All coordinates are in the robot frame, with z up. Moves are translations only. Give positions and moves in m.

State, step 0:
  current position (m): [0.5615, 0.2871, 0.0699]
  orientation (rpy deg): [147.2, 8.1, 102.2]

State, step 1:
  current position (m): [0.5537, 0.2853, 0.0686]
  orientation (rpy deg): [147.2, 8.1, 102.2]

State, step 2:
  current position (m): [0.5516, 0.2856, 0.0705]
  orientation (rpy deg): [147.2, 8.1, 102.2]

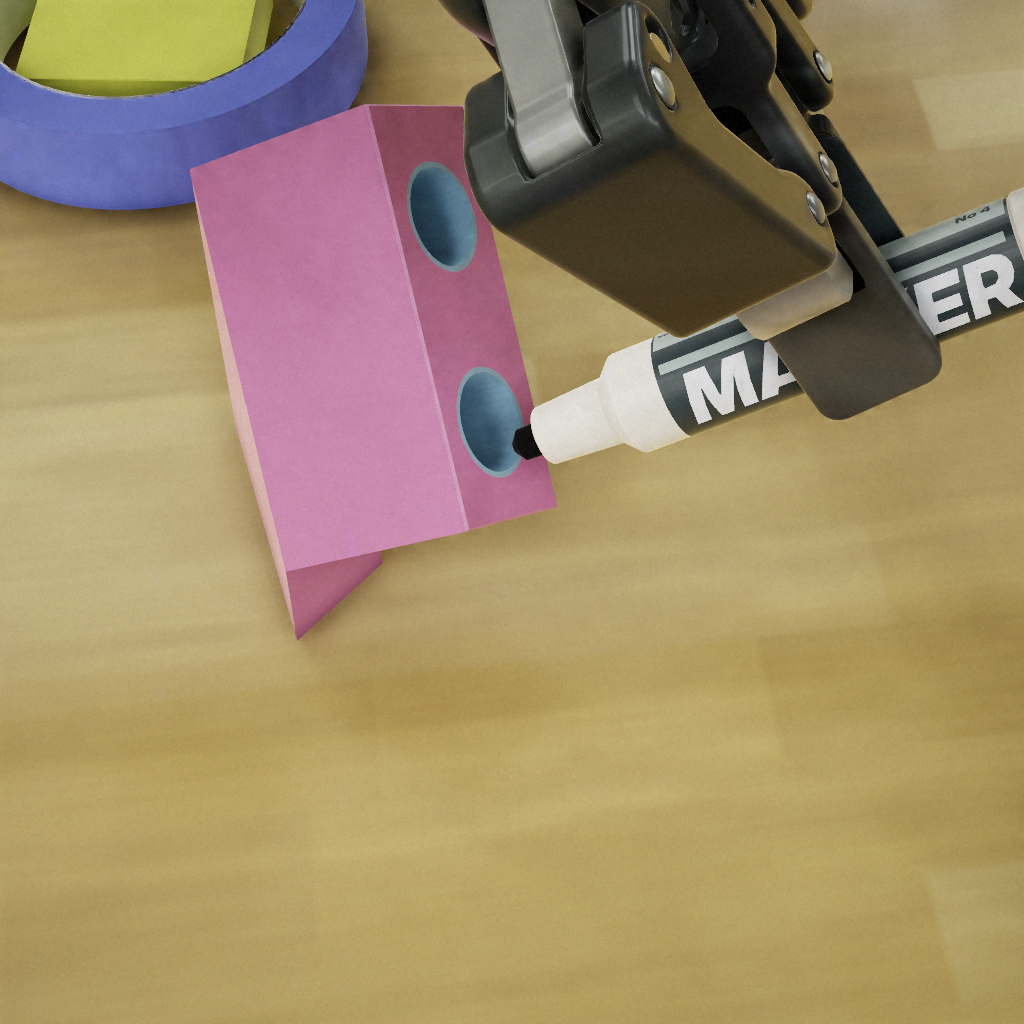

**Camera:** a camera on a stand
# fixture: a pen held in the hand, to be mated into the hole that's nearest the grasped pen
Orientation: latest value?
[147.2, 8.1, 102.2]
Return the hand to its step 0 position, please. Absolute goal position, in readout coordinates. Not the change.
[0.5615, 0.2871, 0.0699]
